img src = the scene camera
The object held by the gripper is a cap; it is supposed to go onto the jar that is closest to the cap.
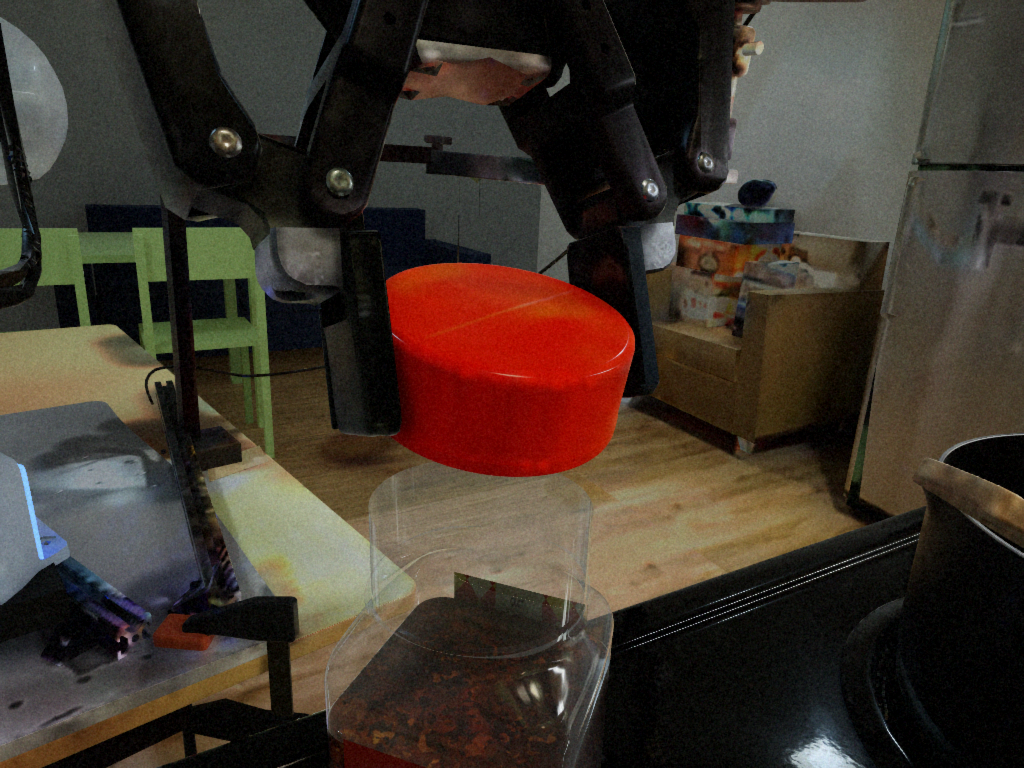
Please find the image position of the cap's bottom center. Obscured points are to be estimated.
(492, 401)
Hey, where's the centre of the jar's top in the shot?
(482, 500)
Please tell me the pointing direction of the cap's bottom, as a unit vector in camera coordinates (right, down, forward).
[-0.16, 0.85, 0.50]
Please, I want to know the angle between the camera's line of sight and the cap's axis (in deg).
58°
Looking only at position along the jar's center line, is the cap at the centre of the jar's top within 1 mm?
no
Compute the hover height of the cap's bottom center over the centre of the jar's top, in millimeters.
22.0 mm
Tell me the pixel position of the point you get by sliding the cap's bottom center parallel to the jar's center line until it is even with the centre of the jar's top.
(488, 491)
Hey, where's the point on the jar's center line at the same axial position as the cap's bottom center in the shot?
(486, 408)
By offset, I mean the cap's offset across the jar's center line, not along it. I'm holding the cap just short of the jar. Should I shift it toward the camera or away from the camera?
I should shift it toward the camera.
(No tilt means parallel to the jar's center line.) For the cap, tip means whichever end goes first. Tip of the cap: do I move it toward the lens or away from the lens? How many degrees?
Toward the lens, 13°
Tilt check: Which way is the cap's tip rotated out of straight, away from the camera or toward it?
The tip is rotated 13° away from the camera.
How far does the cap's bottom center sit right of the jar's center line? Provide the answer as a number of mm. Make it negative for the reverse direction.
1.2
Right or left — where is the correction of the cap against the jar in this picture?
Left
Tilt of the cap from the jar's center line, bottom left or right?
left
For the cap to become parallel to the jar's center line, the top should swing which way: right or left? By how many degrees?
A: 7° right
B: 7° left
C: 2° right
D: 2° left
B
